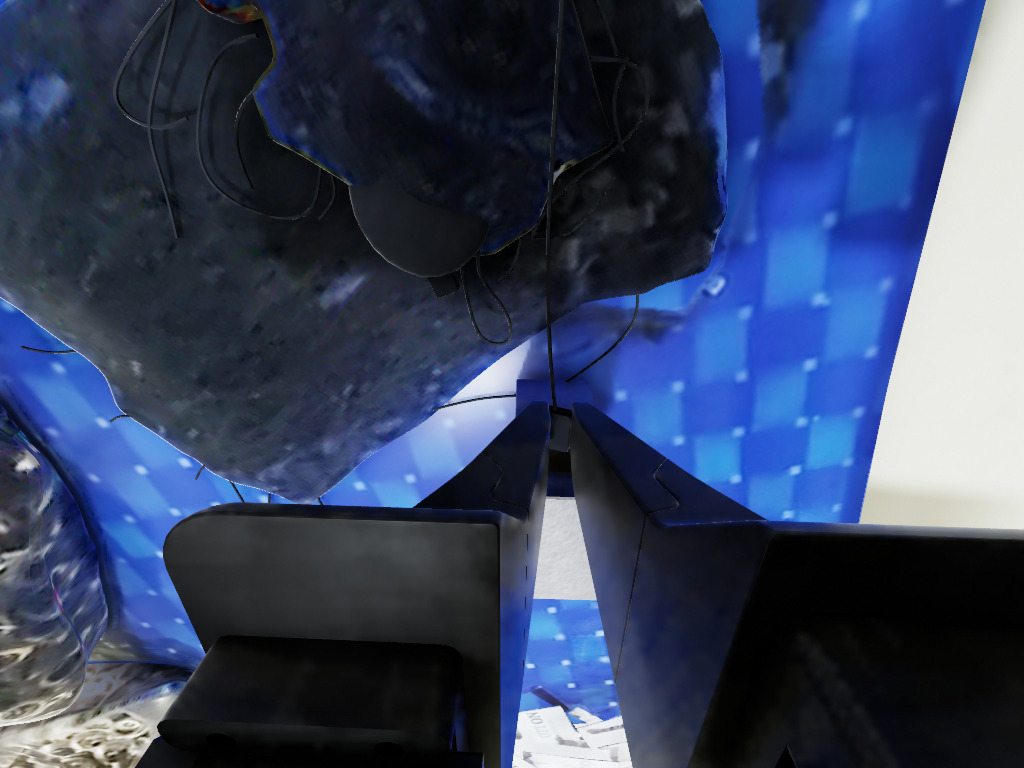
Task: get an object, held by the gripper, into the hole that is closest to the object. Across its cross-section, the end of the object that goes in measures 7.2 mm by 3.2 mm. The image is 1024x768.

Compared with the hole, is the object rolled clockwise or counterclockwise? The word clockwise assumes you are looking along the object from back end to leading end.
Clockwise
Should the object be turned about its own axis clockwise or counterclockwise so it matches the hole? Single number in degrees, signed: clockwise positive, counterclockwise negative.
-23
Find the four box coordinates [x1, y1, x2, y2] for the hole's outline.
[544, 449, 595, 472]
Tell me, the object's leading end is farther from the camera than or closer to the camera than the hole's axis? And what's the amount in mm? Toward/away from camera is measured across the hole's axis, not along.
Closer, 1.7 mm
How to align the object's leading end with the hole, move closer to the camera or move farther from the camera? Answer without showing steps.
Farther
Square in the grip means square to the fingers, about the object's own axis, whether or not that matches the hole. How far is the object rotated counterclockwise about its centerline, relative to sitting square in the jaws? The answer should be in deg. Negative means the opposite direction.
-22
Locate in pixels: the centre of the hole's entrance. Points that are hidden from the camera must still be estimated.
(568, 460)
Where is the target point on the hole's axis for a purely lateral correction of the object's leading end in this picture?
(570, 444)
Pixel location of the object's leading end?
(556, 447)
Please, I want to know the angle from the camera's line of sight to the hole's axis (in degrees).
51 degrees
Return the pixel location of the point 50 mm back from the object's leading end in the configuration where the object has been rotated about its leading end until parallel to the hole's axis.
(571, 246)
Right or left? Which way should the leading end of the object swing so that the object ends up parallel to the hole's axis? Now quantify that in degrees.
0 degrees
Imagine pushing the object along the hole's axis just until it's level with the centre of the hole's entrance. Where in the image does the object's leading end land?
(555, 463)
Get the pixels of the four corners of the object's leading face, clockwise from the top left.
(545, 440), (571, 447), (567, 454), (541, 447)
